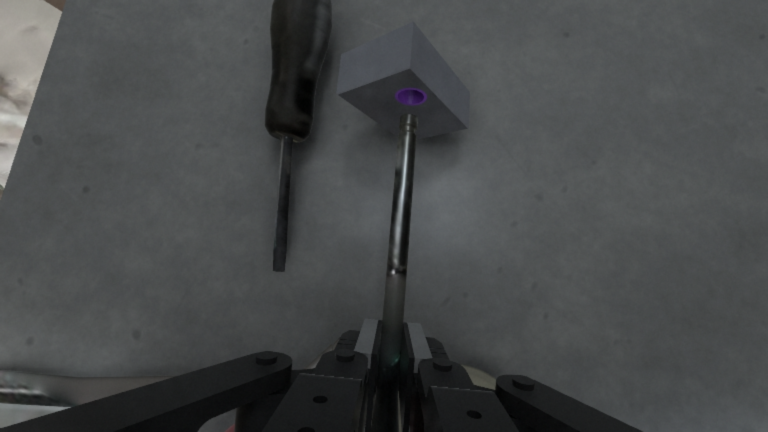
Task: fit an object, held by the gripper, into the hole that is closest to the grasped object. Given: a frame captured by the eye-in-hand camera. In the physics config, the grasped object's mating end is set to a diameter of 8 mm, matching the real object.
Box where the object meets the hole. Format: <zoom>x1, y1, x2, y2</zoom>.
<zoom>330, 50, 470, 190</zoom>
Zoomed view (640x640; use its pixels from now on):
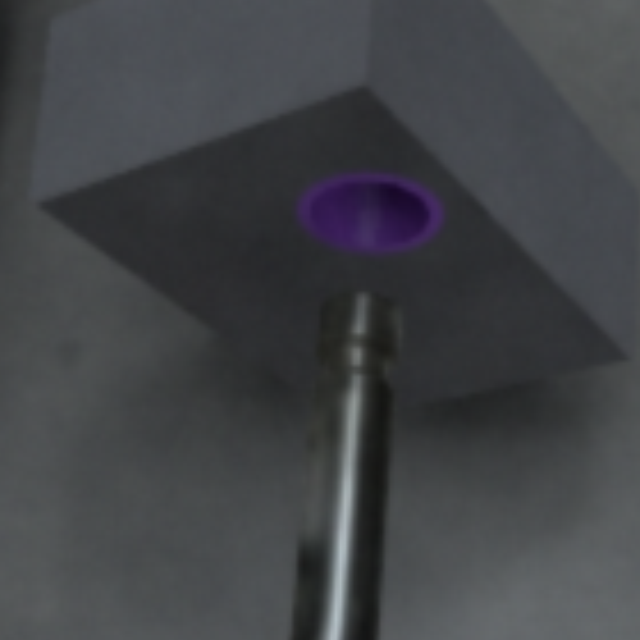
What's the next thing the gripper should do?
Swing the object's back end 4° away from the viewer, pivoting on its leading end. Then push it straight in.
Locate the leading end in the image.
(360, 311)
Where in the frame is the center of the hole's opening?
(370, 214)
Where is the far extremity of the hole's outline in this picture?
(367, 246)
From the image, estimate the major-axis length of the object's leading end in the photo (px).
83 px
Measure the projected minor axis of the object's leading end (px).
45 px
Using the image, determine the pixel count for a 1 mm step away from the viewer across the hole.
5.6
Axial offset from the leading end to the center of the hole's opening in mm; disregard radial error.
10 mm
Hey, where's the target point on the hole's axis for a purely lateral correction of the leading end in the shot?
(362, 309)
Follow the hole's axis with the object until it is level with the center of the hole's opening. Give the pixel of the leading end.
(367, 217)
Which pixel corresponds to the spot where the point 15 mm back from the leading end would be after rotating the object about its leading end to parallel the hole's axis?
(348, 457)
